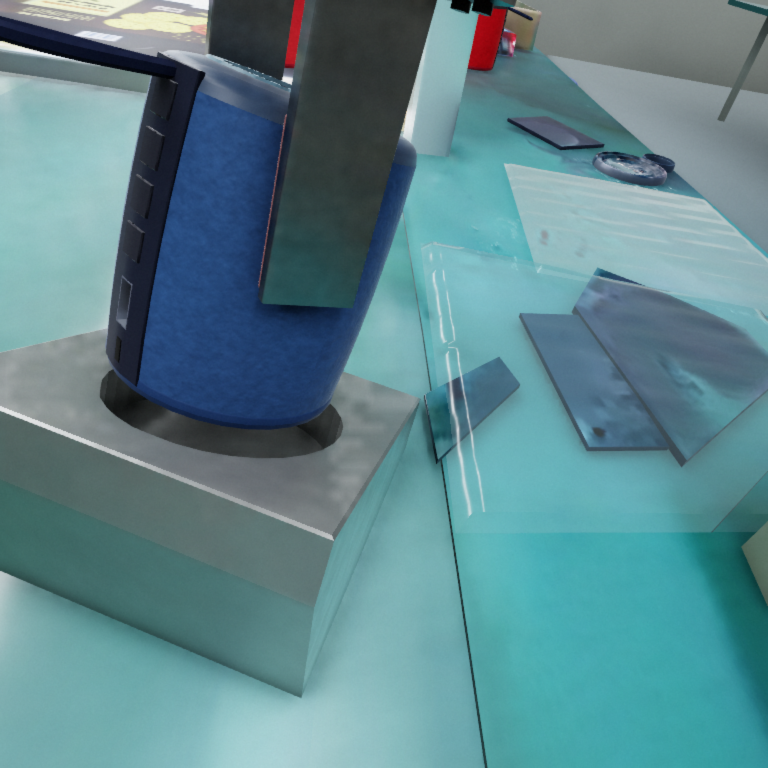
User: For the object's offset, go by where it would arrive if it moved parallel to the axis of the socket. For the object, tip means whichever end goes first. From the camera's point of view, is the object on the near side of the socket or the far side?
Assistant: The far side.

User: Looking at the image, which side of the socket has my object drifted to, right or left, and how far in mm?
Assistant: Left, 3 mm

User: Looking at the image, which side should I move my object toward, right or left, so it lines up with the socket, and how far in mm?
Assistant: Right, 3 mm

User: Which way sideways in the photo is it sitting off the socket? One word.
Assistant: left

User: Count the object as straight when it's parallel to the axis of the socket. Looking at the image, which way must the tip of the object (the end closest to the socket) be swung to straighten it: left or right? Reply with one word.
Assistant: right

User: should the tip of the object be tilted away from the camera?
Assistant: no
